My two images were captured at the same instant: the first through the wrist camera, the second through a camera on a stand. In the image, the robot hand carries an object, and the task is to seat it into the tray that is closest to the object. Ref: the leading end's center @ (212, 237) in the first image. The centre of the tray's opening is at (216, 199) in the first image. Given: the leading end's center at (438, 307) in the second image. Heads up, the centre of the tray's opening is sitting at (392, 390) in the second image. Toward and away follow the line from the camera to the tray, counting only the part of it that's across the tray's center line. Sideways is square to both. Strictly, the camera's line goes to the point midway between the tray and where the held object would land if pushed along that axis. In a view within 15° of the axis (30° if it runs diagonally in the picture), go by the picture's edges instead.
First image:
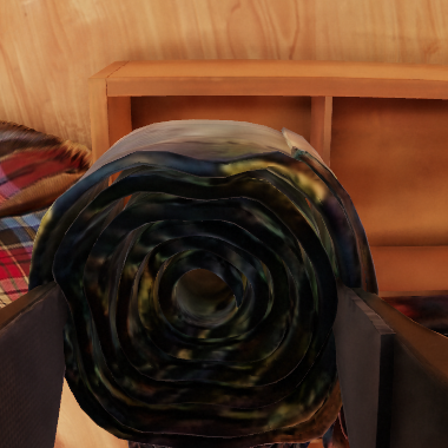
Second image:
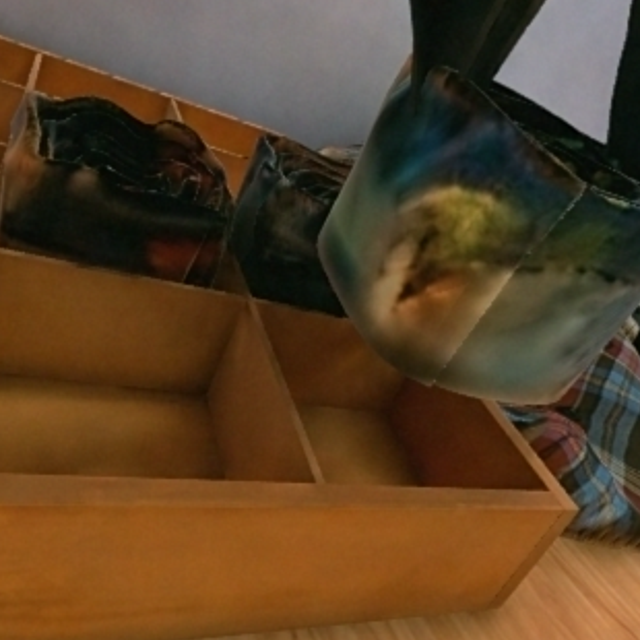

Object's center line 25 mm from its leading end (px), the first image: (209, 265)
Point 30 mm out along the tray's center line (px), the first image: (212, 231)
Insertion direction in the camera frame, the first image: [0.03, -0.32, 0.95]
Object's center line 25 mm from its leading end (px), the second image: (480, 242)
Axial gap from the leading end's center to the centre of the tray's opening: 33.6 mm
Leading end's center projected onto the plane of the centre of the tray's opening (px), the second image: (390, 389)
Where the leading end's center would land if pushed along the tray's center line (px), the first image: (217, 201)
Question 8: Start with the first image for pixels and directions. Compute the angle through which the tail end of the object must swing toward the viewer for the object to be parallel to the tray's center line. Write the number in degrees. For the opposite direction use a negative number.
-5.3
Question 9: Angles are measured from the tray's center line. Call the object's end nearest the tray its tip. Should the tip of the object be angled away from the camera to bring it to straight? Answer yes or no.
no
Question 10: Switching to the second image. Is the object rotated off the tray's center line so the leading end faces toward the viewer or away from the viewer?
Away
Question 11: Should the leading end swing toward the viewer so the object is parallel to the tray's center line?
Yes
